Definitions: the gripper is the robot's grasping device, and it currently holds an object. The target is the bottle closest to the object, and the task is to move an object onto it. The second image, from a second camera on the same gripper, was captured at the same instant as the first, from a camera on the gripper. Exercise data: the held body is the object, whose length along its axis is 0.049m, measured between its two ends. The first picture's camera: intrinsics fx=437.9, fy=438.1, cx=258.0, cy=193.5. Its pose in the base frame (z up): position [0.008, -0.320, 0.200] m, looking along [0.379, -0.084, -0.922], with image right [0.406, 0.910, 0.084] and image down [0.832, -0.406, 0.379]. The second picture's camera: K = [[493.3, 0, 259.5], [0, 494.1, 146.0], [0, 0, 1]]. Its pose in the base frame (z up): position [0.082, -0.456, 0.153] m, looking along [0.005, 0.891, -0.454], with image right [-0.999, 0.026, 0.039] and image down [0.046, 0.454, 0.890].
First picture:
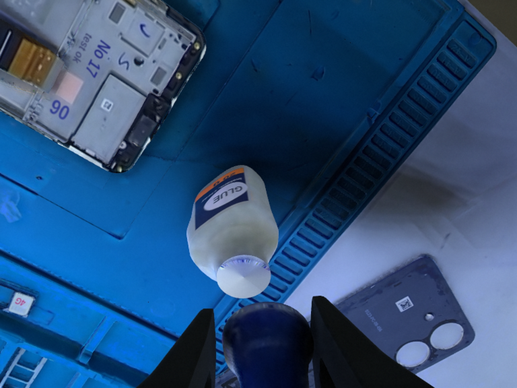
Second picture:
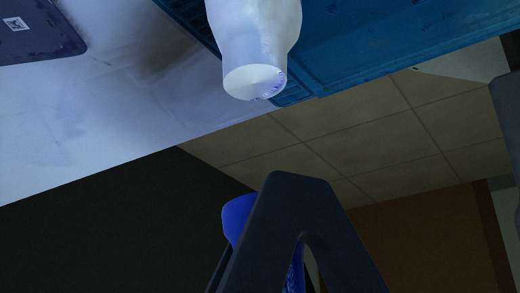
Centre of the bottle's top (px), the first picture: (243, 277)
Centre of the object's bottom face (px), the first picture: (266, 335)
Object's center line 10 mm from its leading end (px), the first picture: (270, 362)
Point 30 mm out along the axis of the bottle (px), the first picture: (249, 340)
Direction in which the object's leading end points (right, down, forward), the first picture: [-0.08, -0.33, 0.94]
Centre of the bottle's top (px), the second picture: (254, 83)
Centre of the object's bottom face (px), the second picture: (266, 206)
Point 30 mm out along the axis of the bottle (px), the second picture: (258, 188)
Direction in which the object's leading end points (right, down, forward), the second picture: [-0.09, -0.90, 0.44]
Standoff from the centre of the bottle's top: 32.7 mm
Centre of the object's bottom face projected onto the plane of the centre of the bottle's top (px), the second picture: (260, 93)
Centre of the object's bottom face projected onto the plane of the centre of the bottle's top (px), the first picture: (256, 267)

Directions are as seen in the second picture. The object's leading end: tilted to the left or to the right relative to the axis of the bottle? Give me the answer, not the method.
Left

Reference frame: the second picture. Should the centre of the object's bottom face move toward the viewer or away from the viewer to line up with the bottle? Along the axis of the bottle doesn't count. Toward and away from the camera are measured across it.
Toward
